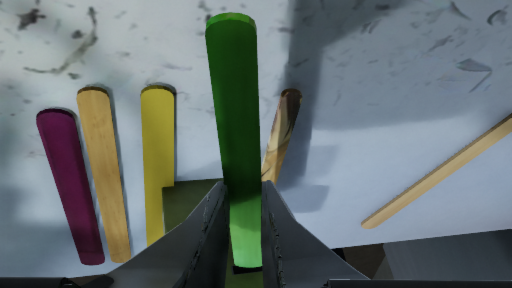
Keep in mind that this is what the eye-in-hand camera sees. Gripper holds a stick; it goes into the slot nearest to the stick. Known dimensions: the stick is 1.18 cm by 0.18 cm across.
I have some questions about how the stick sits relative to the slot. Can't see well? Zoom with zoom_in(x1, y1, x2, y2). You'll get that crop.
zoom_in(190, 188, 290, 288)
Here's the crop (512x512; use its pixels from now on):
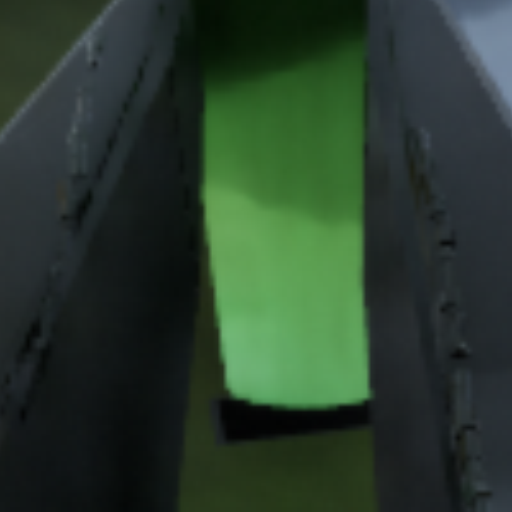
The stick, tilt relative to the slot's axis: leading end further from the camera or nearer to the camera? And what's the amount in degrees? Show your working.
Leading end at [305, 396]
50 mm back along its center line: [285, 130]
If it were straight, that would be at [407, 70]
The difference has a component of 87.5 px nearer to the camera
At about 13.63 px/mm, that's 87.5 / 13.63 = 6.4 mm
Its rear end leans asin(6.4 / 50) = 7° that way, so its leading end points further from the camera
Answer: 7 deg further
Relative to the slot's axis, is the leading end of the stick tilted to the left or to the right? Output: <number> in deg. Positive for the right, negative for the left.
+7
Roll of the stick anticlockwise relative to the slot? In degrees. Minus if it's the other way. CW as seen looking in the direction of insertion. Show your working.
Across its leading end, its midline runs from [249, 396] to [361, 396]
Matched to the slot, that would run from [249, 405] to [360, 386]
So it's rolled about 10° clockwise
Answer: -10
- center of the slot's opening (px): [304, 411]
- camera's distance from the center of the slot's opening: 21.1 cm
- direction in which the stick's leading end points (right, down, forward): [0.01, 0.54, 0.84]
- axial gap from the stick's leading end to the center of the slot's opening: 3.8 mm
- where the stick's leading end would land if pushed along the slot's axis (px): [299, 415]
